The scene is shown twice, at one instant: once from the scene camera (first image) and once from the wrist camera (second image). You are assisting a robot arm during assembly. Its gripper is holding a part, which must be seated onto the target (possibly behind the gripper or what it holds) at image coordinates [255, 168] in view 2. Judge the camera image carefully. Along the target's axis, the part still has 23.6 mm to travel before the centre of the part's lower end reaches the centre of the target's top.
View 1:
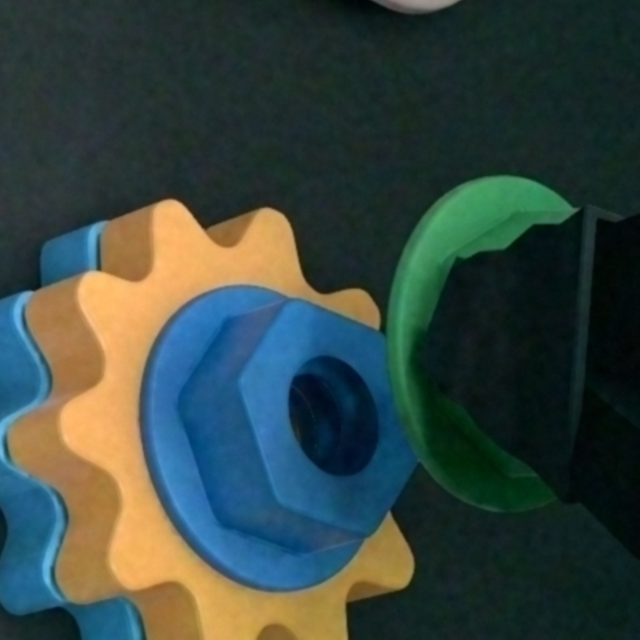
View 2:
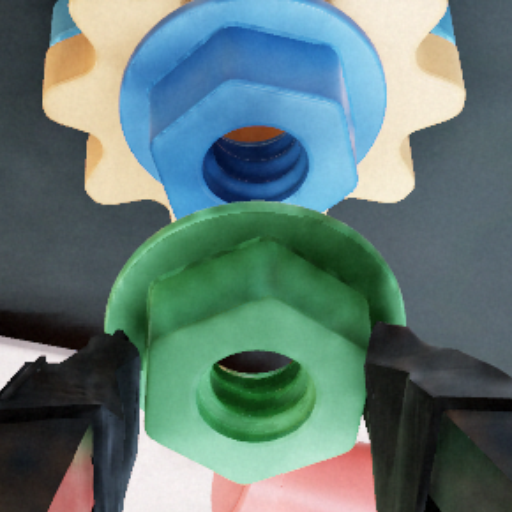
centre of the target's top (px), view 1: (335, 416)
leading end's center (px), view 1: (498, 343)
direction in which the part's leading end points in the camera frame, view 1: [-0.64, 0.04, 0.77]
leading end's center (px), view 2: (254, 328)
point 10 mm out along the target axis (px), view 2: (258, 226)
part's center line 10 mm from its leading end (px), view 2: (255, 383)
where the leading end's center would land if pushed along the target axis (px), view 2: (248, 185)
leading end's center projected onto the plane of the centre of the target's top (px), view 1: (337, 391)

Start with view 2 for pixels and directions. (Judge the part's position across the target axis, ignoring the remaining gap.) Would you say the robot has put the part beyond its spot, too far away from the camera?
Yes

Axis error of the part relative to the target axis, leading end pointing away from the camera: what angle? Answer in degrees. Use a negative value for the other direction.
11

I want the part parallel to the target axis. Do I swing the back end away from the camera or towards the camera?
away

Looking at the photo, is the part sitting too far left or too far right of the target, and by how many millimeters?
Too far left, 0.9 mm

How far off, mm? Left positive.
0.9 mm
